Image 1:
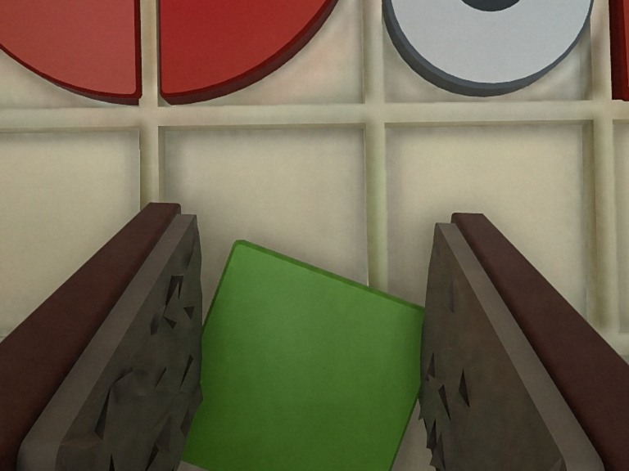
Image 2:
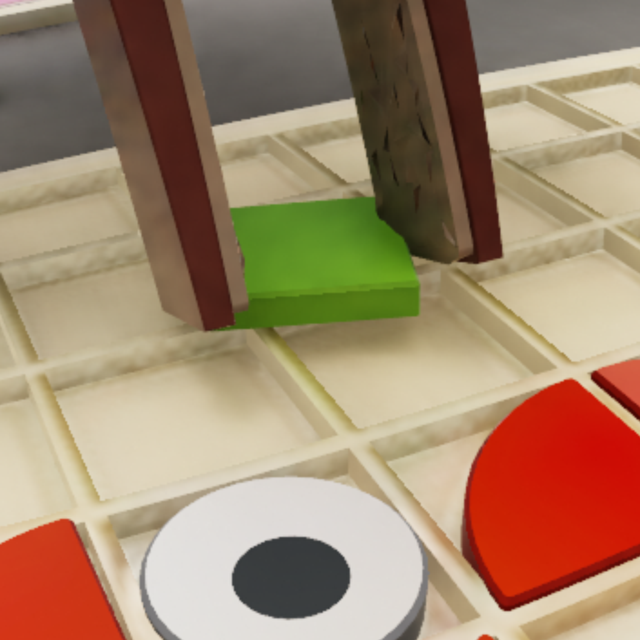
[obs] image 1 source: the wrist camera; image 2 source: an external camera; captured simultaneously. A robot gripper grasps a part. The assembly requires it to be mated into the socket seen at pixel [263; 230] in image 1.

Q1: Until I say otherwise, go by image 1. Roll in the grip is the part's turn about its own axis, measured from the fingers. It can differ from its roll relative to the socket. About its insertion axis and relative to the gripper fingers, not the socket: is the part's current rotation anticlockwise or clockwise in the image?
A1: clockwise
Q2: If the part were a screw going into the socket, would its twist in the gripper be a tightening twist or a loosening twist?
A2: It would be a tightening twist of 19 degrees.
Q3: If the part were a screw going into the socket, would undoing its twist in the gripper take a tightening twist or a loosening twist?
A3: It would take a loosening twist of 19 degrees.
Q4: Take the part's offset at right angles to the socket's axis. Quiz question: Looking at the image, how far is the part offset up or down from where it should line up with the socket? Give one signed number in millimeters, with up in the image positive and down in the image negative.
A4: -18 mm
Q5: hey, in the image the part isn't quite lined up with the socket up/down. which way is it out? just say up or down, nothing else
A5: down
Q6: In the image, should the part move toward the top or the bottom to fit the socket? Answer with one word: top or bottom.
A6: top
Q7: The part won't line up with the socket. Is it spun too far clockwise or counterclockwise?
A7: It's spun 21° too far clockwise.
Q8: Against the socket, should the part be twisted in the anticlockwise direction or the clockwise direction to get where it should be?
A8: anticlockwise
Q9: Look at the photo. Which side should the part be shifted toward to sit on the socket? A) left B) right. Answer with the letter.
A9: A
